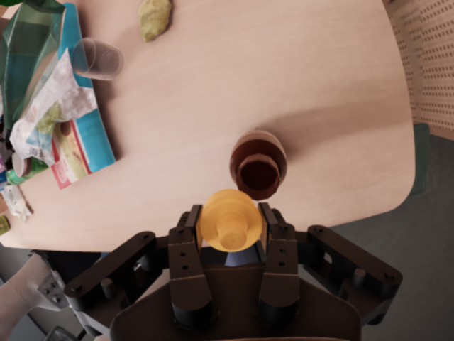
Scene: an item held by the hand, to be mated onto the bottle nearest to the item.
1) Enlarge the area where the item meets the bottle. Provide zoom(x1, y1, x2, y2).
zoom(180, 150, 310, 280)
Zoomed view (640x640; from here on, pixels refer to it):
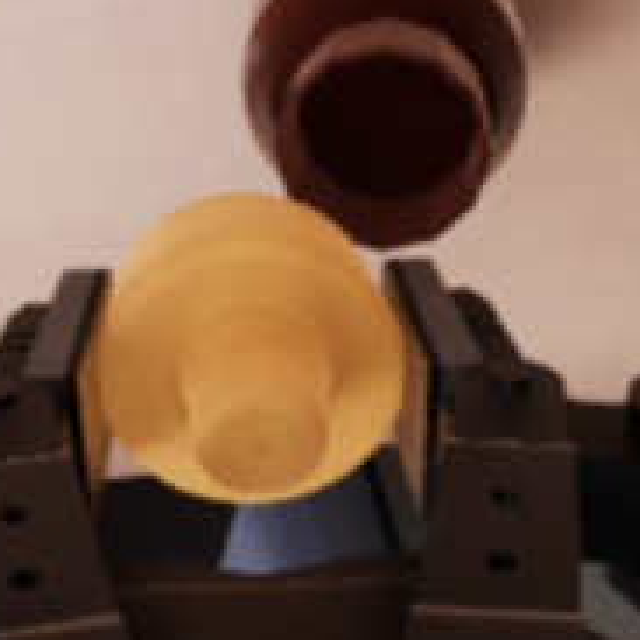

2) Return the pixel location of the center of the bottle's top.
[382, 151]

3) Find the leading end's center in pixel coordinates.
[243, 309]

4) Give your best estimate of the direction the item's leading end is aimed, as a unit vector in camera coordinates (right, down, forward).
[-0.01, -0.30, 0.95]

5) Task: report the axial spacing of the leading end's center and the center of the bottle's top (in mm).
25.2 mm

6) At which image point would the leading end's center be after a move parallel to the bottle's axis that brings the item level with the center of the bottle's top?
[269, 239]

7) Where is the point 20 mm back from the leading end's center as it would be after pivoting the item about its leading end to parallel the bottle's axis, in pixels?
[216, 379]

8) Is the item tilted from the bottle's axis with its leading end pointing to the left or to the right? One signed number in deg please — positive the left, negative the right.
10.7

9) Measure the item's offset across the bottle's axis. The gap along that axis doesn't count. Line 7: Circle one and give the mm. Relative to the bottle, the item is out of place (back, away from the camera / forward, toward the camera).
Back, away from the camera, 20.5 mm

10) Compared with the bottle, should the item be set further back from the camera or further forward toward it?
Further forward

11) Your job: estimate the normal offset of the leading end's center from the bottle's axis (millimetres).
24.9 mm
